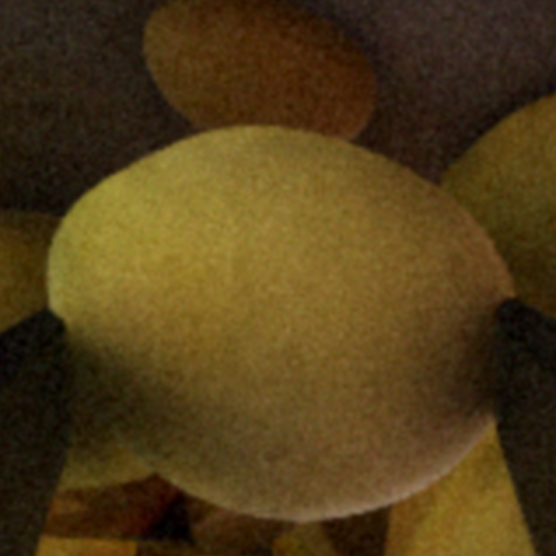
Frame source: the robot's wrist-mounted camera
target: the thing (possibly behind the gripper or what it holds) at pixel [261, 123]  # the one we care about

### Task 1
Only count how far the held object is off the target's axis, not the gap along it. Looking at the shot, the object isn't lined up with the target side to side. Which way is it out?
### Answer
Right
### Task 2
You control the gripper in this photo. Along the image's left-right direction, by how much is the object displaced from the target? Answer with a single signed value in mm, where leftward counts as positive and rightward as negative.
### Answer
-3 mm
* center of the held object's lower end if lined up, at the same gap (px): (266, 285)
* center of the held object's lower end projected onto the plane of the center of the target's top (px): (277, 147)
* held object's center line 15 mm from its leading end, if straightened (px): (288, 395)
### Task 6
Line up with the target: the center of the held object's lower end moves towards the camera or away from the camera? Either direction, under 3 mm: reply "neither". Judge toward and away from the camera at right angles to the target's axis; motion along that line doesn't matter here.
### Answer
towards
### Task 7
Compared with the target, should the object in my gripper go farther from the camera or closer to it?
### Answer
It should go closer to the camera.
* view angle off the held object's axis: 42°
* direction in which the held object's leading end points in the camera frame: [-0.01, -0.57, 0.82]
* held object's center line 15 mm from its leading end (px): (287, 382)
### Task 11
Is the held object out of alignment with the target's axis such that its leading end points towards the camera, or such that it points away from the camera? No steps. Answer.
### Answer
away
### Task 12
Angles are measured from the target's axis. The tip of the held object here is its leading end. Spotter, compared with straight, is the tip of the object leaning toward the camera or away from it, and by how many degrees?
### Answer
Away from the camera, 11°
